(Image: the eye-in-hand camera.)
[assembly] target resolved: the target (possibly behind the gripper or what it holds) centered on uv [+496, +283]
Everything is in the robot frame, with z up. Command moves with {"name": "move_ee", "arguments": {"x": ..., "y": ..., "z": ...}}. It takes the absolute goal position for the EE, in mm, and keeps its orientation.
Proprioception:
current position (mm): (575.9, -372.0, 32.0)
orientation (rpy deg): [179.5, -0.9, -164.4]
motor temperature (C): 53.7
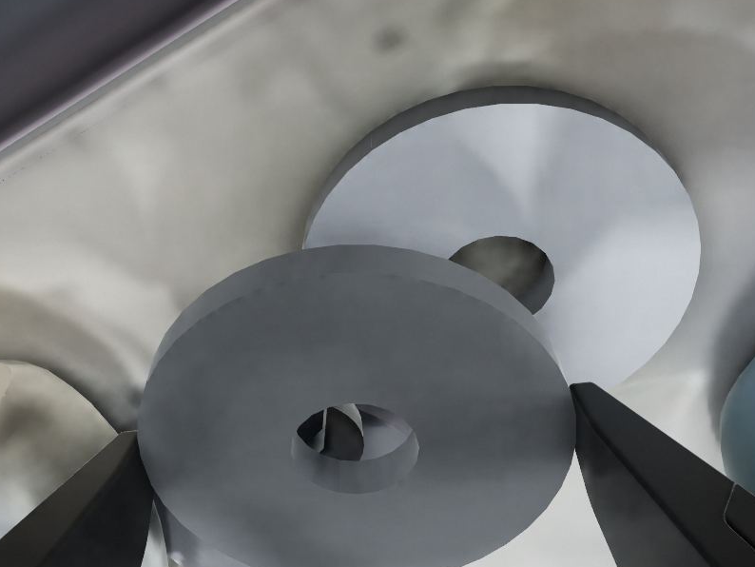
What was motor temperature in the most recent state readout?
53.7 C
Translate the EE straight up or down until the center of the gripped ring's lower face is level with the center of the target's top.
{"name": "move_ee", "arguments": {"x": 575.9, "y": -372.0, "z": 11.0}}
